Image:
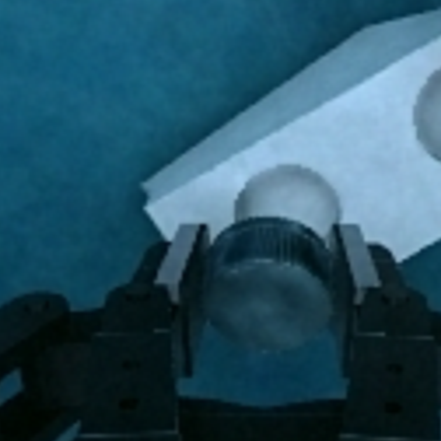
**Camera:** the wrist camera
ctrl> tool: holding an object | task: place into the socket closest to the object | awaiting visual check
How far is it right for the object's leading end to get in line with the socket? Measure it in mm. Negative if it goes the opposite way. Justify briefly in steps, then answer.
Leading end at (269, 266), socket at (287, 216)
Gap along the axis ≈ 33.3 mm
Pushed straight in, it lands at (269, 217)
Its miss has a component of 18.8 px left
Scale that way ≈ 3.37 px/mm
Offset = 18.8 / 3.37 = 5.6 mm
So: 5.6
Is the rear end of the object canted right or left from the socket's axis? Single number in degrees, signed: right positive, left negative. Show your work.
Leading end at (269, 266)
10 mm back along its center line: (268, 293)
If it were straight, that would be at (269, 284)
The difference has a component of 1.3 px left
At about 4.28 px/mm, that's 1.3 / 4.28 = 0.3 mm
Its rear end leans asin(0.3 / 10) = 2° that way, so its leading end points right
So: -2
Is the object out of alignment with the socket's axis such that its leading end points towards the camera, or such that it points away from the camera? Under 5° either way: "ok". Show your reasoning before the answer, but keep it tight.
Leading end at (269, 266)
10 mm back along its center line: (268, 293)
If it were straight, that would be at (269, 284)
The difference has a component of 9.2 px away from the camera
At about 3.75 px/mm, that's 9.2 / 3.75 = 2.5 mm
Its rear end leans asin(2.5 / 10) = 14° that way, so its leading end points towards the camera
So: Towards
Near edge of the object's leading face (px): (265, 214)
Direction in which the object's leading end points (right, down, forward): [0.02, -0.49, 0.87]
